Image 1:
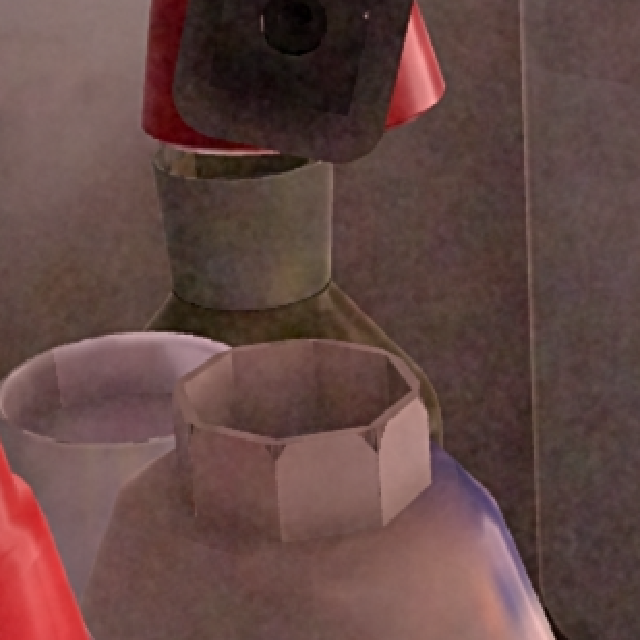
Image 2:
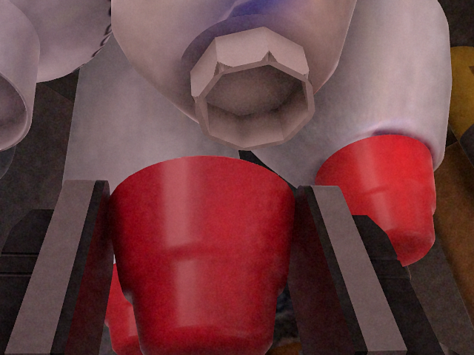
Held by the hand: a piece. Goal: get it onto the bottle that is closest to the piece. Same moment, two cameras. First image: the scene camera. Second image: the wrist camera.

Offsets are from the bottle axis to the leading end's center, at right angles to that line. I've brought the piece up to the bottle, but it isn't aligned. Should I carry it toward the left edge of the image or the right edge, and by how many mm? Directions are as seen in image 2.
The right edge, 13.3 mm

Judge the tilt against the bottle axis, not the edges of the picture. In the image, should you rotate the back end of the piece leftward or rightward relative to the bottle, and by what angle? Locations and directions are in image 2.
Rightward, 2°

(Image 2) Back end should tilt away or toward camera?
toward

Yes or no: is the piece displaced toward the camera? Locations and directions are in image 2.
Yes

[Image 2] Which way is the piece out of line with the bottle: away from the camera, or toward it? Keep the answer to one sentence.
It is out of line toward the camera.

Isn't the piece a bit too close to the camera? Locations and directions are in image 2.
Yes
